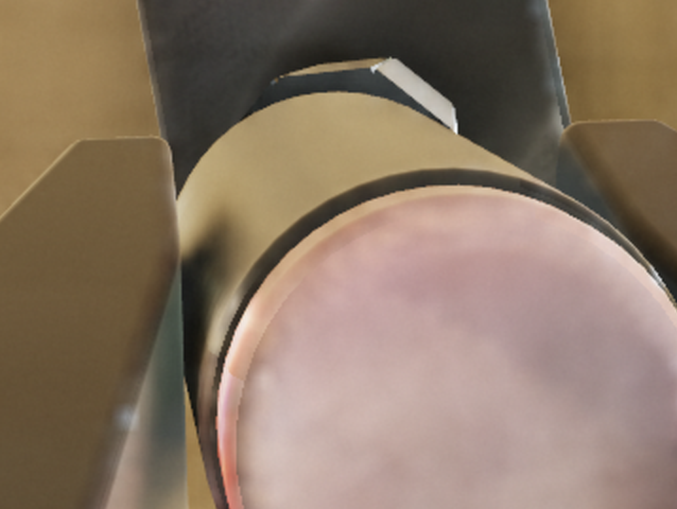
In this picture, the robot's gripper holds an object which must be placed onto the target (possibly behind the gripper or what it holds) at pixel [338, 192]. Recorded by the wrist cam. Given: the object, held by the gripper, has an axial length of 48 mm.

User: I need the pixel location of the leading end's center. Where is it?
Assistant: (338, 267)
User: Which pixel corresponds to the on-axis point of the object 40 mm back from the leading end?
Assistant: (443, 409)
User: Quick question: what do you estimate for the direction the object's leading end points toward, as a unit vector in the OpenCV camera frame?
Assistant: [0.02, 0.06, 1.00]
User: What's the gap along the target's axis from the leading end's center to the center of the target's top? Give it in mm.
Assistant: Unclear from nearly end-on: about 0 to 5 mm. A look from the side would settle it.
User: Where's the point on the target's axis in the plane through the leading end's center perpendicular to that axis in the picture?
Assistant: (335, 196)
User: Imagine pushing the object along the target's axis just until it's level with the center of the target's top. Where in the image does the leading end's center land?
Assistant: (340, 262)
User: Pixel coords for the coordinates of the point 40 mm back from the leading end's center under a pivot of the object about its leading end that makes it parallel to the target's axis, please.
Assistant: (283, 381)
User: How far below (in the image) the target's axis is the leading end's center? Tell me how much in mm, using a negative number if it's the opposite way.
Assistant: 3.5
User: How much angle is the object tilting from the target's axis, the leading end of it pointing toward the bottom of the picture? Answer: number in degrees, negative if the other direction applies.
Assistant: -1
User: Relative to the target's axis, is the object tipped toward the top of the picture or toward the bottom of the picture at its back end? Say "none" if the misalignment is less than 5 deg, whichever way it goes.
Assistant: none
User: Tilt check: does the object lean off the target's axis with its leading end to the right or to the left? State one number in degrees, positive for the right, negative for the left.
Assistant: -8
